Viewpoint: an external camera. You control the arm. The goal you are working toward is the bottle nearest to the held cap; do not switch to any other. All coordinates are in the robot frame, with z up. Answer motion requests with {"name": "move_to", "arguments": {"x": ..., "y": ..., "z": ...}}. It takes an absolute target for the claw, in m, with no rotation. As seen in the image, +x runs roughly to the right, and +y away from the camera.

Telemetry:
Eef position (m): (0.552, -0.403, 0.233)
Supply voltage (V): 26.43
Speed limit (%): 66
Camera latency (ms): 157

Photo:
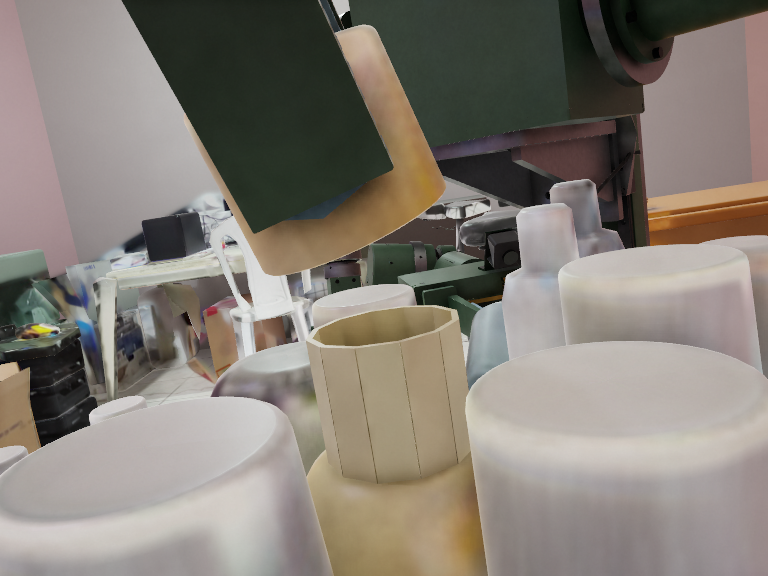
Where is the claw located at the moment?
(0.552, -0.403, 0.233)
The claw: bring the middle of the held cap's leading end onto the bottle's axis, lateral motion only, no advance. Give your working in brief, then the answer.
Now at (0.552, -0.403, 0.233)
Move by (0.001, 0.009, 0.000)
x: 0.552 + 0.001 = 0.553
y: -0.403 + 0.009 = -0.394
z: 0.233 + 0.000 = 0.233
So: {"name": "move_to", "arguments": {"x": 0.553, "y": -0.394, "z": 0.233}}
